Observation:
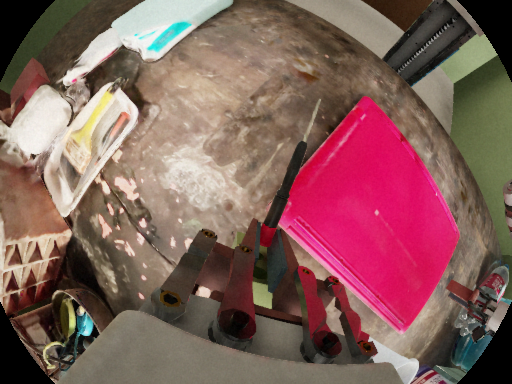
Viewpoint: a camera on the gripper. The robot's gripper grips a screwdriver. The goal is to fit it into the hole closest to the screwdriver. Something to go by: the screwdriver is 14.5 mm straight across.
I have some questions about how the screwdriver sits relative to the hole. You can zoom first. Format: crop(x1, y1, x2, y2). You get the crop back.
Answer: crop(220, 160, 340, 280)
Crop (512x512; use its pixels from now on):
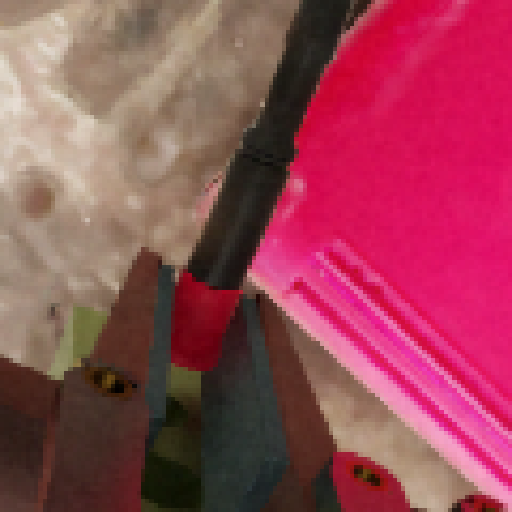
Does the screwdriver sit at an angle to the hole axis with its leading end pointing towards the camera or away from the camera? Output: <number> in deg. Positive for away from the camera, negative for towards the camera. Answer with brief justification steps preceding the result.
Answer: If it were straight, the screwdriver would be seen about 69° from end-on
It's seen about 70° from end-on
Its back end leans 70 - 69 = 1° away from the camera, so its leading end points towards the camera
Answer: -1
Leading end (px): (180, 352)
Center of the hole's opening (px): (149, 403)
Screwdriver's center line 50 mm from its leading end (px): (286, 103)
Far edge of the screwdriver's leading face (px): (185, 340)
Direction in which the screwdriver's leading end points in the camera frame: [-0.37, 0.92, 0.12]
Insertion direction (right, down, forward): [-0.35, 0.93, 0.13]
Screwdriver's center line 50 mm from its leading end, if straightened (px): (281, 101)
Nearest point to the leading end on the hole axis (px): (169, 355)
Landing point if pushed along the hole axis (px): (160, 401)
